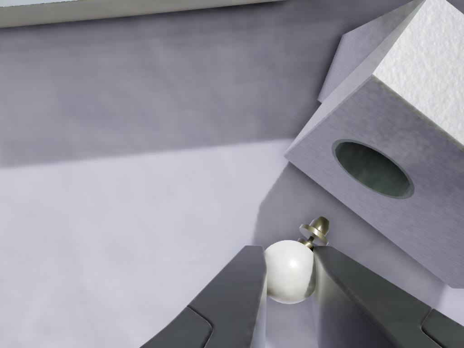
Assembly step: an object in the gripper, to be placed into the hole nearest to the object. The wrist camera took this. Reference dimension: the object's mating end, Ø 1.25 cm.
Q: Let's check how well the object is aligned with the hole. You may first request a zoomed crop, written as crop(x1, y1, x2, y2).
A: crop(220, 110, 450, 340)
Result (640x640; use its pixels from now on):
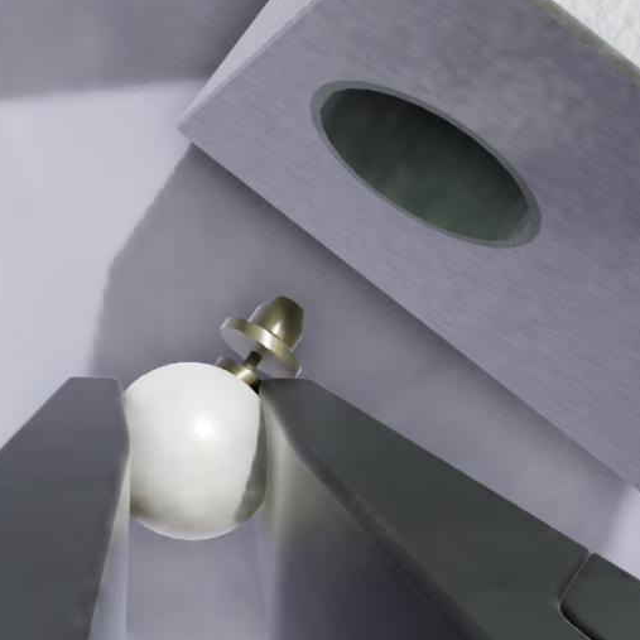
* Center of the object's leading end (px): (292,303)
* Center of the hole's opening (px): (421,166)
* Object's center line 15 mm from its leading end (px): (182,460)
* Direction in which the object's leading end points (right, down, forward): [0.60, -0.76, 0.27]
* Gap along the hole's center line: 11.2 mm
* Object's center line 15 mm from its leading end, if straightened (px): (182,461)
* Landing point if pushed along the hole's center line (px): (369,192)
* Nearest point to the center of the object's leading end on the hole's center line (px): (338,286)
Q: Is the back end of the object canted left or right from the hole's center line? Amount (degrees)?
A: 0°
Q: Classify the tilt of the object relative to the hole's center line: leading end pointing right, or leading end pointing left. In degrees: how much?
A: 0°
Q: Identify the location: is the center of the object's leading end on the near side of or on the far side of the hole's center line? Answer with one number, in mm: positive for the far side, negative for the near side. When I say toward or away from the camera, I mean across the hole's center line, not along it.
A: 9.5
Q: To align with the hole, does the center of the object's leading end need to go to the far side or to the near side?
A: Near side
